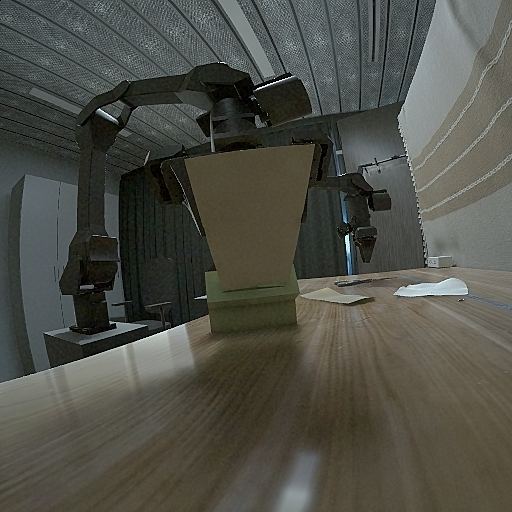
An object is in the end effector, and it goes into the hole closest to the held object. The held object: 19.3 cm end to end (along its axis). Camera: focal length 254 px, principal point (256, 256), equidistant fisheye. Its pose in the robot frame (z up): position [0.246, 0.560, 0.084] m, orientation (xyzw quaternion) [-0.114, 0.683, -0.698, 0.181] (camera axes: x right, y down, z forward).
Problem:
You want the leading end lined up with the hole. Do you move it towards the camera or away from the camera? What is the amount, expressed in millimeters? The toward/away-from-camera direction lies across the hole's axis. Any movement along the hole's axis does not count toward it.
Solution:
0.7 mm away
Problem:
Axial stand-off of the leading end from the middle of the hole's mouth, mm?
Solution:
Can't tell exactly at this size: roughly 1 to 34 mm. A closer look would settle it.
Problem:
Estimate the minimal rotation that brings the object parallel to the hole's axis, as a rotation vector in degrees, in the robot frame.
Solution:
[-2, -5, 6]
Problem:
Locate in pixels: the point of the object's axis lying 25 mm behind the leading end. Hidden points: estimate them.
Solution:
(256, 276)
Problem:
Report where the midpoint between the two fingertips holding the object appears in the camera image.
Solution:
(253, 225)
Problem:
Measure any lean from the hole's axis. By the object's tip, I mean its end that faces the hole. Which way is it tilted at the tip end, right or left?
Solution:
right
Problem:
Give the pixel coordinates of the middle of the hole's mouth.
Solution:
(255, 288)
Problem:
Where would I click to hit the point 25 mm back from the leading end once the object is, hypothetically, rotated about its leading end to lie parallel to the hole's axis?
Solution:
(258, 277)
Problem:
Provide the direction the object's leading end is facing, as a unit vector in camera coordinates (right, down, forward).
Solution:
[0.02, 0.52, 0.85]
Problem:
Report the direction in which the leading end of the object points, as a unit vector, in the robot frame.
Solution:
[0.38, -0.79, -0.48]
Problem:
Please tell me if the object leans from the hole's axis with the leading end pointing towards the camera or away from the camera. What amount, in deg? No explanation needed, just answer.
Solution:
1 degree towards
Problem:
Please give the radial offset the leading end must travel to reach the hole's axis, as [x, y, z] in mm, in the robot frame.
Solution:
[0.2, -0.3, 0.7]
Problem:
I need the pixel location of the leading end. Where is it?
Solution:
(256, 285)
